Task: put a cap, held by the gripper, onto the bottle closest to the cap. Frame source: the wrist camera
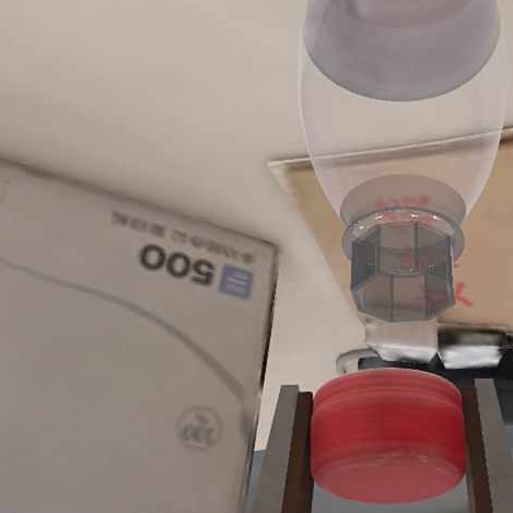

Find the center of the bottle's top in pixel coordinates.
(403, 297)
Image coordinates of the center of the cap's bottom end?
(387, 399)
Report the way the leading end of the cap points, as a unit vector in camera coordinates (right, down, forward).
[-0.01, -0.79, 0.61]
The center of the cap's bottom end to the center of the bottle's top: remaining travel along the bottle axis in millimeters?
30 mm
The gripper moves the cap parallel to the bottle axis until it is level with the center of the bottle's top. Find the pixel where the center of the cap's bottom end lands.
(388, 278)
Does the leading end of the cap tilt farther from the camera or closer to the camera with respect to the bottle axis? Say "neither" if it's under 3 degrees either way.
neither
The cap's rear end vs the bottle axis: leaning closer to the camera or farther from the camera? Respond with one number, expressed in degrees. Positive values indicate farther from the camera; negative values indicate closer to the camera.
0
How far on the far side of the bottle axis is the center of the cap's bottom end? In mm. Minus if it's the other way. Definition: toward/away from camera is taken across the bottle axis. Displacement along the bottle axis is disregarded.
-9
